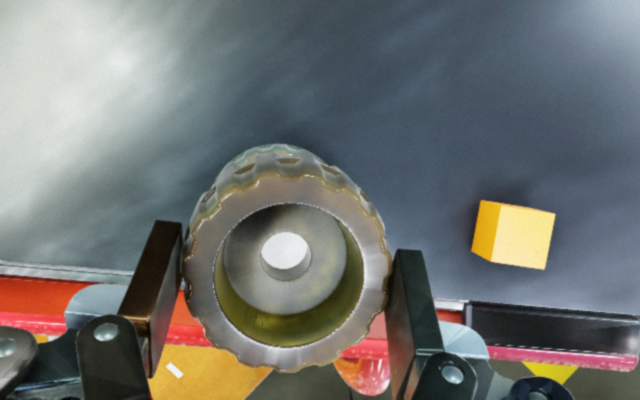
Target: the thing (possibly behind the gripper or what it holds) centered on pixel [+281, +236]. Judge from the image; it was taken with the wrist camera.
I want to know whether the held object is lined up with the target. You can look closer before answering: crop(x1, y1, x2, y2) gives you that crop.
crop(100, 70, 430, 400)
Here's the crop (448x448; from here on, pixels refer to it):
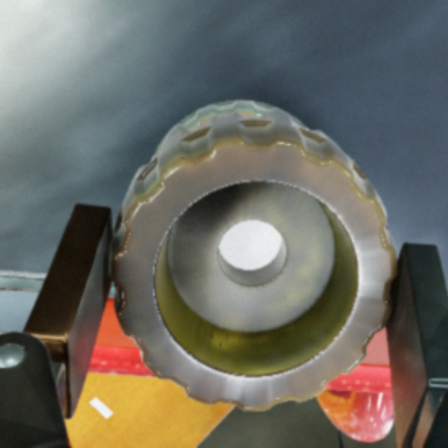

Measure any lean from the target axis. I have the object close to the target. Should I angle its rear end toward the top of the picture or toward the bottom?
Top

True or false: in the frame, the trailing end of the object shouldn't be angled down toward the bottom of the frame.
True

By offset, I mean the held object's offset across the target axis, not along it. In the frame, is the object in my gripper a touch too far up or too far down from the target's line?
down

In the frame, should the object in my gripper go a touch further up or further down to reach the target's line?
up

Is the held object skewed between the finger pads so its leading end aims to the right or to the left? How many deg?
3.4° left

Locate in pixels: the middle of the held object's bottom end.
(249, 238)

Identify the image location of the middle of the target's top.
(246, 226)

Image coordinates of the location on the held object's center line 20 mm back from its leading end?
(254, 263)

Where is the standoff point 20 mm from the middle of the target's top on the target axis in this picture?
(250, 242)

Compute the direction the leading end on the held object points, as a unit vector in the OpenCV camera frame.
[-0.11, -0.19, 0.97]

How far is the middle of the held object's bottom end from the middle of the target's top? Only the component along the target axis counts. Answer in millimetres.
Unclear when looking along the axis: about 0 to 6 mm. A look from the side would settle it.

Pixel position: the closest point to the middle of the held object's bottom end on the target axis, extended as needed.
(246, 228)

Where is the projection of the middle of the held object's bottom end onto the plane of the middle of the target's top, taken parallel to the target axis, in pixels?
(248, 235)

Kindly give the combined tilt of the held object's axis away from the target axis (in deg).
4.5
